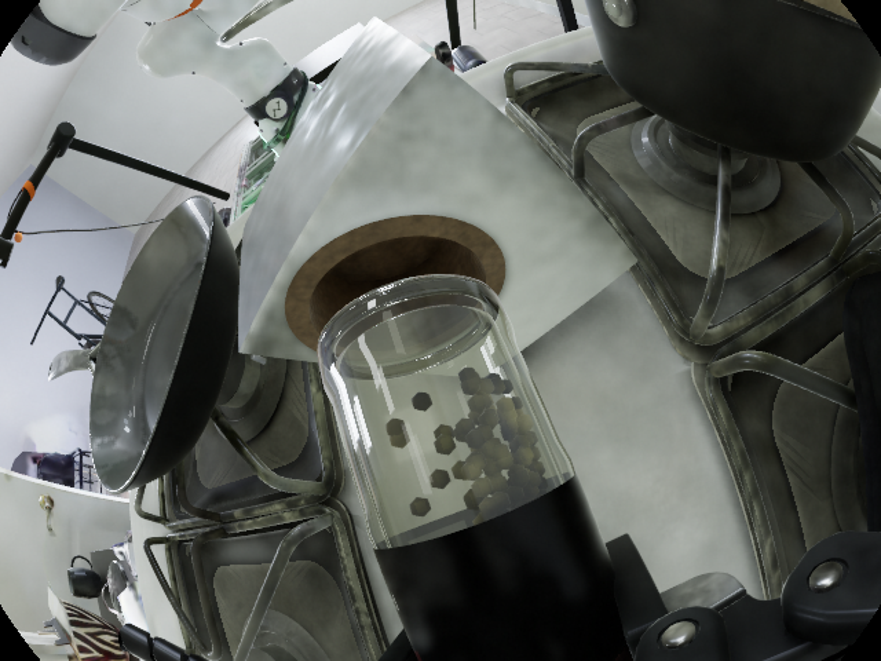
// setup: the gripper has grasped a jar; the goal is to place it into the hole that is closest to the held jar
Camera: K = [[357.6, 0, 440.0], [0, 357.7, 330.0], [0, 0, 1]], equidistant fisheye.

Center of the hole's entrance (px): [401, 303]
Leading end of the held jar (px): [408, 325]
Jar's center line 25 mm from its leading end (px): [444, 424]
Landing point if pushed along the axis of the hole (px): [397, 292]
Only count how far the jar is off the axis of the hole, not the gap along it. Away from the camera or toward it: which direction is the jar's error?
Toward the camera.
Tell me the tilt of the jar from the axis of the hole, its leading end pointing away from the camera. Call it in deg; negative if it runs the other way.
-4.8
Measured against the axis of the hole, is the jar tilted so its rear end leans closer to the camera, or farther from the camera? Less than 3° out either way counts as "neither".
Farther
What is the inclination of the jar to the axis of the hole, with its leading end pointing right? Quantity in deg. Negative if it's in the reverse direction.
-0.9
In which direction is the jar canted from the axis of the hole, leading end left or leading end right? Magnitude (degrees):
0.9° left
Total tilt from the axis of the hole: 4.9°
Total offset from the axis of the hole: 5.1 mm
